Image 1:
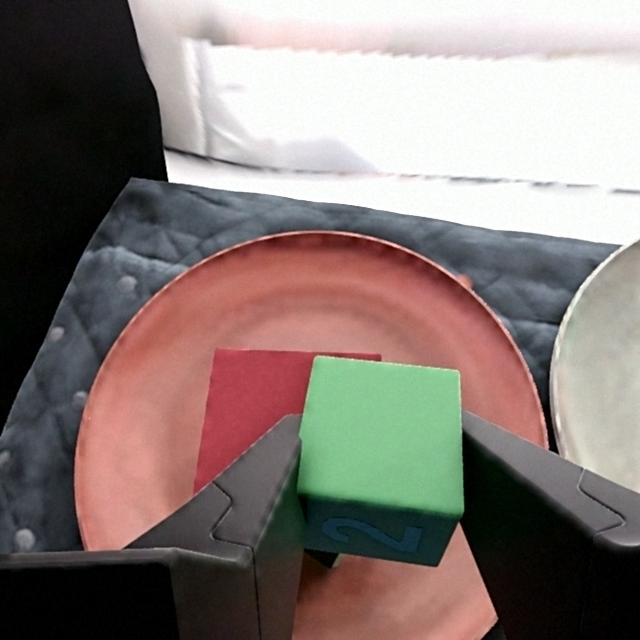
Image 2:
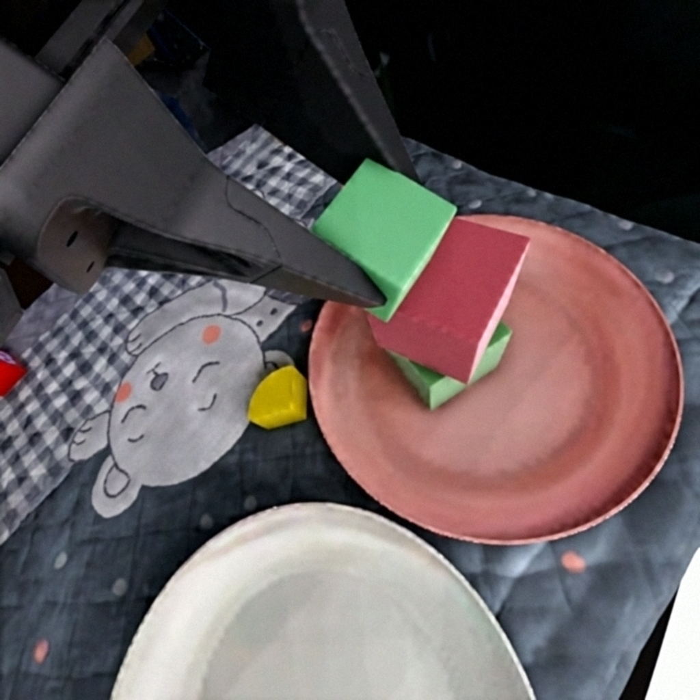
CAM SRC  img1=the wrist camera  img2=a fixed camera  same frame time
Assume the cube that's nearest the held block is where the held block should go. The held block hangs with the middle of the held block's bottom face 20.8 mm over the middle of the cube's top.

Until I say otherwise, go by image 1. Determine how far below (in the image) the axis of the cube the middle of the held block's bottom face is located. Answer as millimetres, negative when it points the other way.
16.9
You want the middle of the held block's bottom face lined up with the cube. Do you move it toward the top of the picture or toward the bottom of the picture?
up
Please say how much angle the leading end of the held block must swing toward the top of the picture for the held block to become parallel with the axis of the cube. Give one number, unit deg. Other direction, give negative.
18
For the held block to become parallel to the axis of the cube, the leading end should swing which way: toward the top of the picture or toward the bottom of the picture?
up
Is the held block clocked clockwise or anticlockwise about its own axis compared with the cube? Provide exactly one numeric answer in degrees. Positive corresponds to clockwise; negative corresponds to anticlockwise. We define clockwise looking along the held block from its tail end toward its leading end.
4
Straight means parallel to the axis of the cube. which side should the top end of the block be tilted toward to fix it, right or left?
left
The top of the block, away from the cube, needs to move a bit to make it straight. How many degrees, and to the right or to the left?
3° to the left
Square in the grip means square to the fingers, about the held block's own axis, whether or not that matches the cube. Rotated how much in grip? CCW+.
-10°
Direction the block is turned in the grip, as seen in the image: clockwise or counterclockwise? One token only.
clockwise
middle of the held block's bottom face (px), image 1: (373, 491)
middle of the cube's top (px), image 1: (289, 435)
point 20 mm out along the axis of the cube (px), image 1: (277, 418)
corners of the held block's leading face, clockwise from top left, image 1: (318, 426), (438, 441), (438, 569), (297, 548)
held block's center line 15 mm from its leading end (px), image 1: (376, 459)
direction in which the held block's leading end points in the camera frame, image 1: [0.03, 0.66, 0.75]
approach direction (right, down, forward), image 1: [0.08, 0.40, 0.91]
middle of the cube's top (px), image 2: (443, 266)
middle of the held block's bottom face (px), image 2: (373, 267)
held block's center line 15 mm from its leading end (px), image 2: (378, 245)
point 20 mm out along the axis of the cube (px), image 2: (444, 231)
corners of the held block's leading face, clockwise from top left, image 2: (361, 215), (430, 258), (386, 323), (314, 277)
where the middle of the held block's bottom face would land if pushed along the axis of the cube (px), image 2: (381, 299)
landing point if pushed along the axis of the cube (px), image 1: (372, 499)
